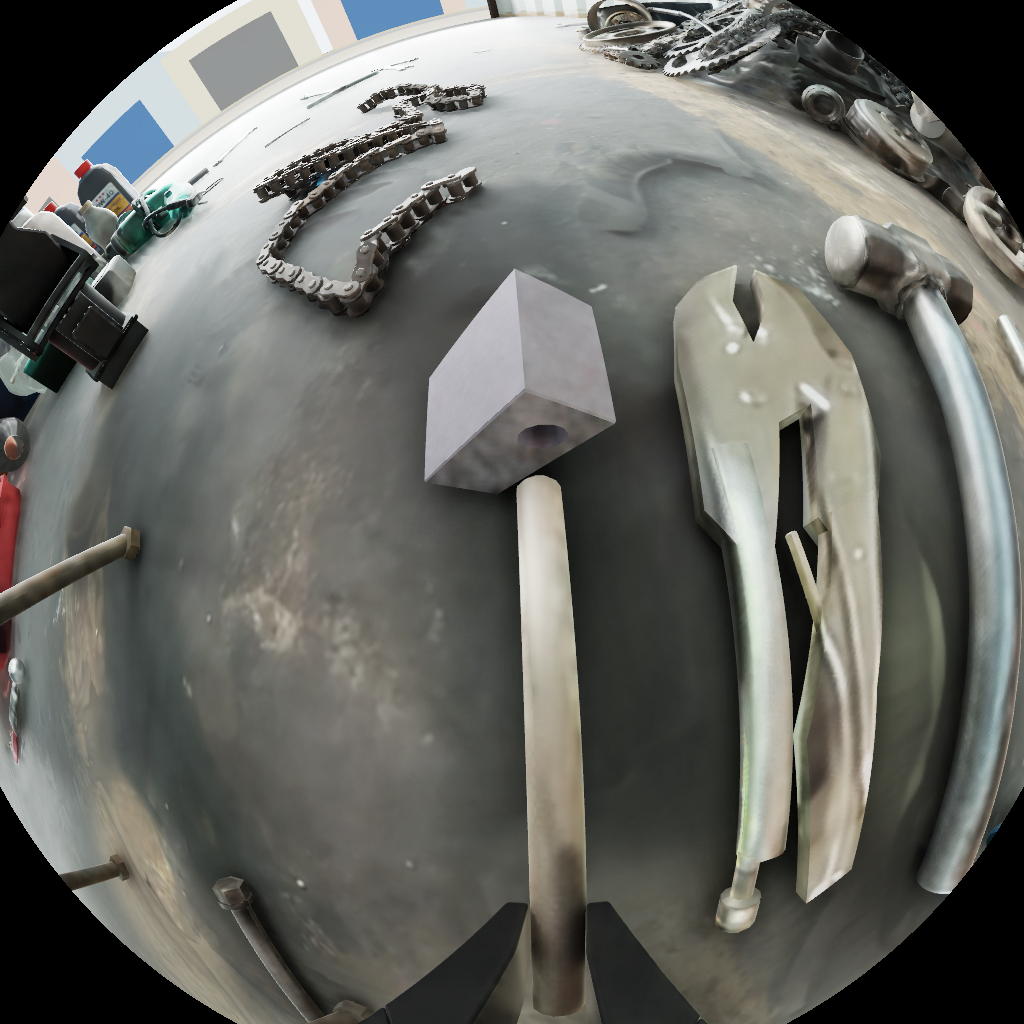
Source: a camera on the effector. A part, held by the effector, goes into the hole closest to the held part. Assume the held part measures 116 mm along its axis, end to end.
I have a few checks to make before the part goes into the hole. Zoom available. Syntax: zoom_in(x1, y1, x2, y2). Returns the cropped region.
zoom_in(410, 370, 720, 680)
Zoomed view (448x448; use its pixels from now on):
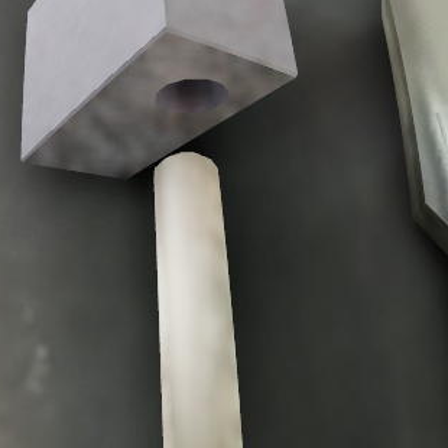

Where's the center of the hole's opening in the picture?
(191, 96)

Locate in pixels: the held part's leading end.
(185, 166)

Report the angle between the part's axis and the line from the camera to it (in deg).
56

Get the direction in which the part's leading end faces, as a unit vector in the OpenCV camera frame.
[-0.03, -0.86, 0.51]

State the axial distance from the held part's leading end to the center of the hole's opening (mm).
8

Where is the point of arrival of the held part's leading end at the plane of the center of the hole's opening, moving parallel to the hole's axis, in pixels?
(181, 118)

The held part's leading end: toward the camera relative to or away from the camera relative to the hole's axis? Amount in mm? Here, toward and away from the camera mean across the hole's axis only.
7 mm away

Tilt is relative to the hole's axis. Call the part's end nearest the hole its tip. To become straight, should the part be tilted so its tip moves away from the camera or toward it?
It should be tilted so its tip moves toward the camera.

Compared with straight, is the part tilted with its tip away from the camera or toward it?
It's tilted with its tip away from the camera.

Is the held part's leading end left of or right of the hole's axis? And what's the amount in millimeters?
2 mm left

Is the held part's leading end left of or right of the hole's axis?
left

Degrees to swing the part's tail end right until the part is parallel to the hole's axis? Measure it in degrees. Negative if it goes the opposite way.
0
